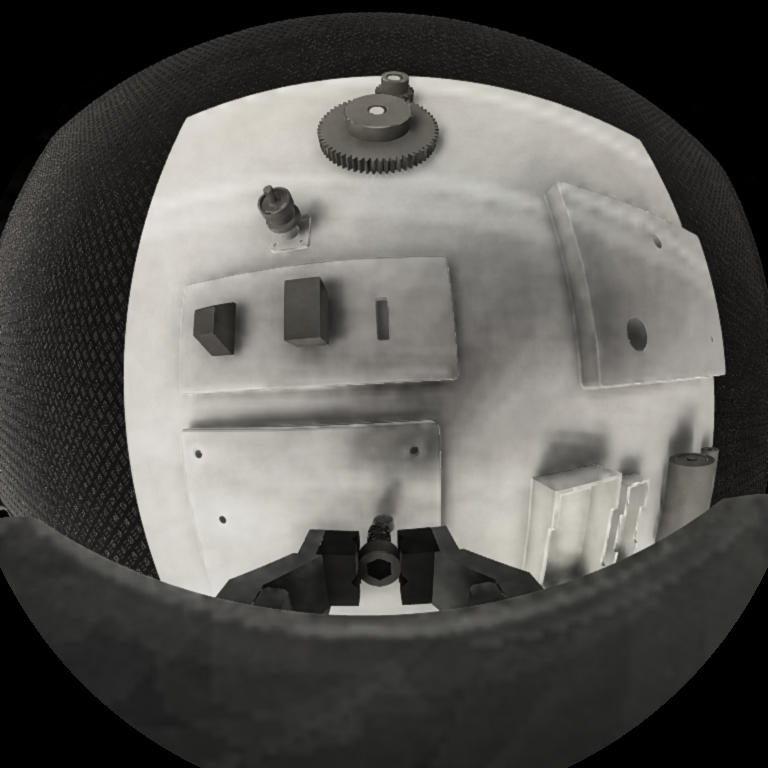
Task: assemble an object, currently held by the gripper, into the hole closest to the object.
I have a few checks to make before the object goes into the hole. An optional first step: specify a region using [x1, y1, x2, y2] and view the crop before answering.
[320, 490, 430, 600]
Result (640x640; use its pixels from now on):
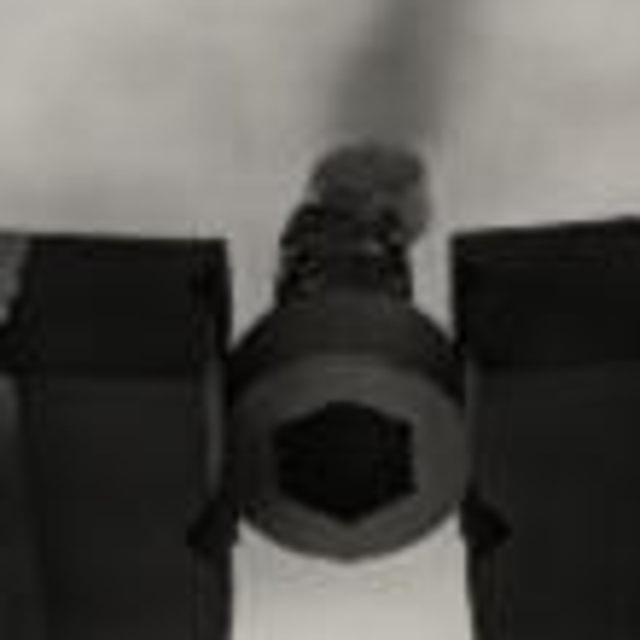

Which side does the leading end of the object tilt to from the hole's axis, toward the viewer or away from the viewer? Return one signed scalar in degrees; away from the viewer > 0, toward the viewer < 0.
4

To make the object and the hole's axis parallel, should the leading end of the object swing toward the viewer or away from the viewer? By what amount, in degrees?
4° toward

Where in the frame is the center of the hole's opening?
(369, 202)

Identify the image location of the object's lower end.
(343, 243)

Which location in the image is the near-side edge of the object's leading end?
(343, 185)

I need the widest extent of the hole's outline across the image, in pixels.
133

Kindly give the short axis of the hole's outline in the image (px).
115

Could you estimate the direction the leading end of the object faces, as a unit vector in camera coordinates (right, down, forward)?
[-0.02, 0.10, 1.00]

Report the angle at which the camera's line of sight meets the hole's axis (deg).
26

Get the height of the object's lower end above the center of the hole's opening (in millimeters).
6

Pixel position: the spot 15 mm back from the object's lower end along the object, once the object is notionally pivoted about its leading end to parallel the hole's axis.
(342, 360)

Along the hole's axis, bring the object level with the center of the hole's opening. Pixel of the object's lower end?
(344, 201)

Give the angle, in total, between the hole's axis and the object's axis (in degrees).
4
